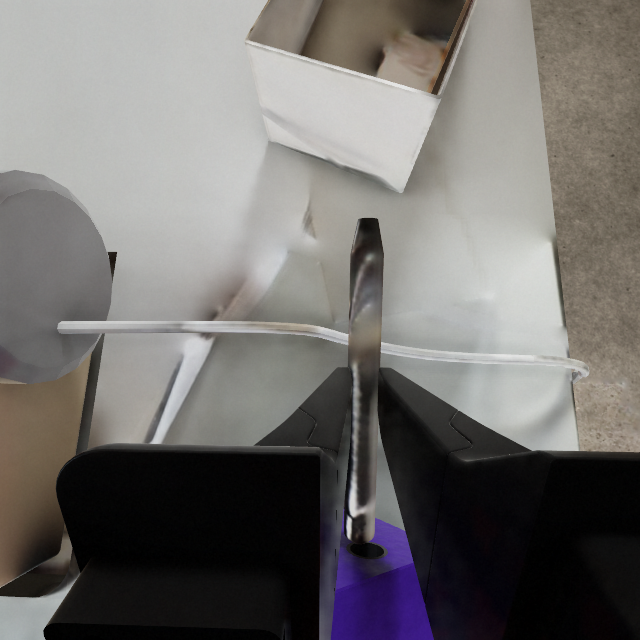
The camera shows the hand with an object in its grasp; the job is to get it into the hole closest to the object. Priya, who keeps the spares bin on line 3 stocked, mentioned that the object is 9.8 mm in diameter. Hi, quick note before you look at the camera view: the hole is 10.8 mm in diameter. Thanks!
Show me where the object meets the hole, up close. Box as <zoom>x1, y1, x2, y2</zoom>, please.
<zoom>290, 410, 460, 580</zoom>
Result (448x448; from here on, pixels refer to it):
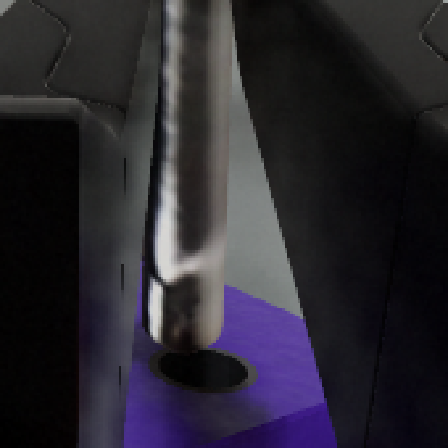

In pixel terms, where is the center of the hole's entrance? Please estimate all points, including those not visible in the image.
(202, 367)

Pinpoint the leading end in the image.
(181, 336)

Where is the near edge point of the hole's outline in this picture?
(202, 388)

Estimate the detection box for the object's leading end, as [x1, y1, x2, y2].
[145, 311, 217, 363]

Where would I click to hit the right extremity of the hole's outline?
(248, 372)

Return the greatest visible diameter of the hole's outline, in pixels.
90 px

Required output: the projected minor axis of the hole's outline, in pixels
38 px

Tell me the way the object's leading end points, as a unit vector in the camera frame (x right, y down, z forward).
[-0.02, 0.99, 0.10]

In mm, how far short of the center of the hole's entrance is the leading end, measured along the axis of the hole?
3 mm

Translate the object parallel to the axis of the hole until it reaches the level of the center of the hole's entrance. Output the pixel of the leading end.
(180, 363)

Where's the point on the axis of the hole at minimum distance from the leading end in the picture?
(203, 341)

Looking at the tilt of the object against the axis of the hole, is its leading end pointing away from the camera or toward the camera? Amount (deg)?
away, 17.4°

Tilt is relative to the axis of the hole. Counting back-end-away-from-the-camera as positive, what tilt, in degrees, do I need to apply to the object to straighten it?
17.4 degrees

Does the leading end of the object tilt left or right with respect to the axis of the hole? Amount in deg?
left, 0.6°

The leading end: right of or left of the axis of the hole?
left

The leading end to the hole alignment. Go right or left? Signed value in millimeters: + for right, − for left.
3
